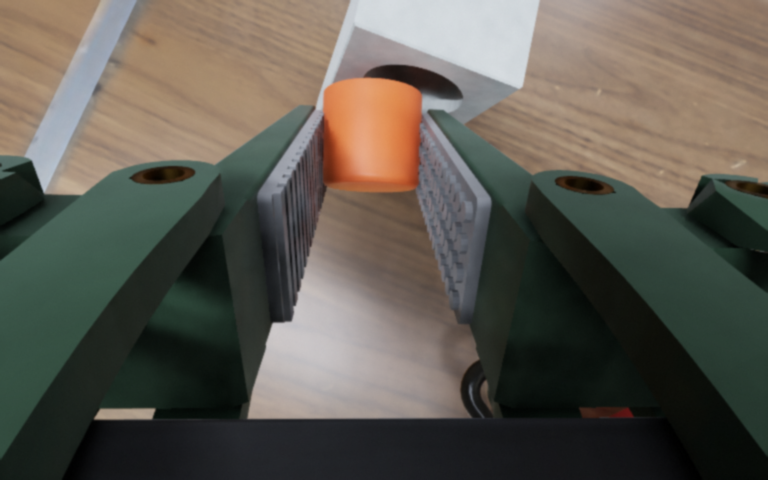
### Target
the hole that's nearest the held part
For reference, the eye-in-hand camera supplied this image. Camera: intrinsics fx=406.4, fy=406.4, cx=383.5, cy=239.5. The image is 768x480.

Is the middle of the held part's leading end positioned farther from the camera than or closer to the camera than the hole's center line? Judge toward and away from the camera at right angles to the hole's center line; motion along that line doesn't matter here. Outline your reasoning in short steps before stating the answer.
Leading end at [373, 96], hole at [412, 92]
Gap along the axis ≈ 3.0 mm
Pushed straight in, it lands at [375, 86]
Its miss has a component of 3.1 px farther from the camera
Scale that way ≈ 1.6 px/mm
Offset = 3.1 / 1.6 = 1.9 mm
Answer: farther

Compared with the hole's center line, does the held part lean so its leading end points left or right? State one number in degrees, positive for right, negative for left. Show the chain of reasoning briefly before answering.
Leading end at [373, 96]
20 mm back along its center line: [371, 168]
If it were straight, that would be at [357, 165]
The difference has a component of 13.9 px right
At about 3.62 px/mm, that's 13.9 / 3.62 = 3.8 mm
Its rear end leans asin(3.8 / 20) = 11° that way, so its leading end points left
Answer: -11

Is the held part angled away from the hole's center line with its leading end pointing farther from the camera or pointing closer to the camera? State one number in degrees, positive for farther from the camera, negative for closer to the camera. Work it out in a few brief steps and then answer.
Leading end at [373, 96]
20 mm back along its center line: [371, 168]
If it were straight, that would be at [357, 165]
The difference has a component of 1.4 px farther from the camera
At about 0.89 px/mm, that's 1.4 / 0.89 = 1.6 mm
Its rear end leans asin(1.6 / 20) = 5° that way, so its leading end points closer to the camera
Answer: -5

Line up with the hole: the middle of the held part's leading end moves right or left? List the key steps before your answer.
Leading end at [373, 96], hole at [412, 92]
Gap along the axis ≈ 3.0 mm
Pushed straight in, it lands at [375, 86]
Its miss has a component of 37.5 px left
Scale that way ≈ 3.6 px/mm
Offset = 37.5 / 3.6 = 10.4 mm
Answer: right
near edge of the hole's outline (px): [420, 67]
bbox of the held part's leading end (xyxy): [323, 77, 421, 111]
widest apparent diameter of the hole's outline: 102 px
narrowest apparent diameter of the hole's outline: 46 px
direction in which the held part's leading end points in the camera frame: [0.03, -1.00, -0.01]
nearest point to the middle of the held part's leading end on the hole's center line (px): [410, 102]
